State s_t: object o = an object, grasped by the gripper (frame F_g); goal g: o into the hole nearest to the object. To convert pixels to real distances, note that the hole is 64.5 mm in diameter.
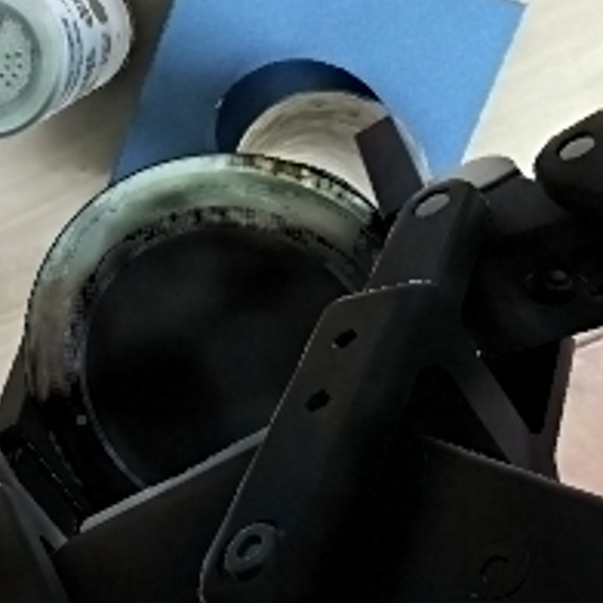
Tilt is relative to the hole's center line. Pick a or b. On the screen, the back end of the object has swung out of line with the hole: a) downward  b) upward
b
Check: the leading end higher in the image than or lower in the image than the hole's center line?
lower
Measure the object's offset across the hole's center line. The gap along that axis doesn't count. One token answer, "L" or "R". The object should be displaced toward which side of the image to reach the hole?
L
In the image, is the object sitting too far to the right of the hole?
Yes
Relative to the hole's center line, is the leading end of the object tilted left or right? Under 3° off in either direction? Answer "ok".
right
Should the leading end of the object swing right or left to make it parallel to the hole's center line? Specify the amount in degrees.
4° left
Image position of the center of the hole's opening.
(300, 152)
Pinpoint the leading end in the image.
(328, 185)
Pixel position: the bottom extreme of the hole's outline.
(298, 244)
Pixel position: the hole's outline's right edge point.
(397, 155)
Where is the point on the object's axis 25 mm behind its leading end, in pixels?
(322, 197)
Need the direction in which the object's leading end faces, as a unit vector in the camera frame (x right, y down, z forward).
[0.24, -0.06, 0.97]
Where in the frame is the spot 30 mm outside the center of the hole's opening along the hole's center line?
(298, 170)
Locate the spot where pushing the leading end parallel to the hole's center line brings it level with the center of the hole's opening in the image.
(328, 173)
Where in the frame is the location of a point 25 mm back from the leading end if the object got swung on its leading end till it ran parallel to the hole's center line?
(328, 203)
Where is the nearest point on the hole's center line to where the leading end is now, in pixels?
(298, 162)
